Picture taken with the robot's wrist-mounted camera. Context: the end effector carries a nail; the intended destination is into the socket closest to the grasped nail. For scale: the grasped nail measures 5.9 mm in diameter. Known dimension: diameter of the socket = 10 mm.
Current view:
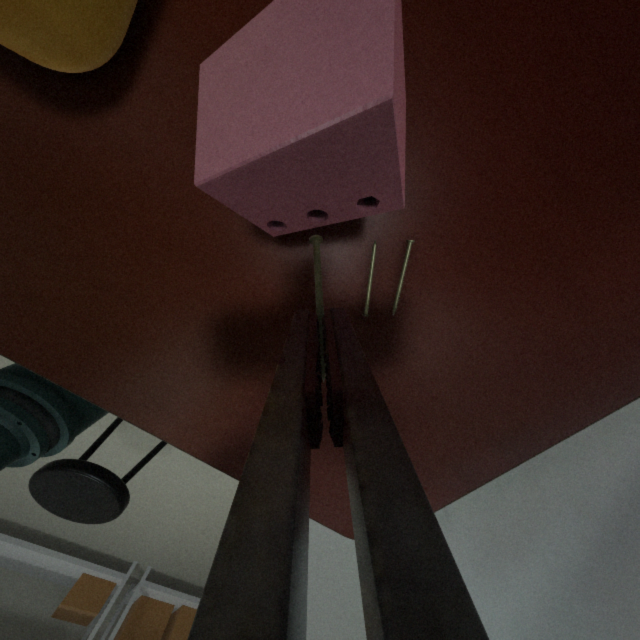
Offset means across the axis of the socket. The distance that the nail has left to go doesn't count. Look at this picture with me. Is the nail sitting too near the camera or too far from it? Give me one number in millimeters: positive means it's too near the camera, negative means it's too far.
+4 mm
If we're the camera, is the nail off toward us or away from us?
toward us
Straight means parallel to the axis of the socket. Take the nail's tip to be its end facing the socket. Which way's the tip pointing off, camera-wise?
Away from the camera.
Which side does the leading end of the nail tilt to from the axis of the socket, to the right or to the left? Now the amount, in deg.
left, 4°
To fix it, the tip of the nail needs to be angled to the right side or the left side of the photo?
It needs to be angled to the right side.
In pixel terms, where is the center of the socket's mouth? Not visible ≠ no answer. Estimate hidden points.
(317, 216)
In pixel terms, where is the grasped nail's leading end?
(316, 238)
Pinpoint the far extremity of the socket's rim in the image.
(317, 222)
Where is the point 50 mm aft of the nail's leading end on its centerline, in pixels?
(322, 355)
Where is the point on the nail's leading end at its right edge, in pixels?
(323, 238)
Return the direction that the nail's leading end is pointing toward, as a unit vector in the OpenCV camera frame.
[-0.05, -0.98, 0.20]
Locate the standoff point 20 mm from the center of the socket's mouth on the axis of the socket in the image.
(316, 259)
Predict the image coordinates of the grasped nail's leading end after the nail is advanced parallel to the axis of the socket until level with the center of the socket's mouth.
(316, 211)
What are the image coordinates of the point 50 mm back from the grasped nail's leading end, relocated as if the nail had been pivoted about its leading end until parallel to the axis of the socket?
(312, 354)
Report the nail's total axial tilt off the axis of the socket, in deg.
11°
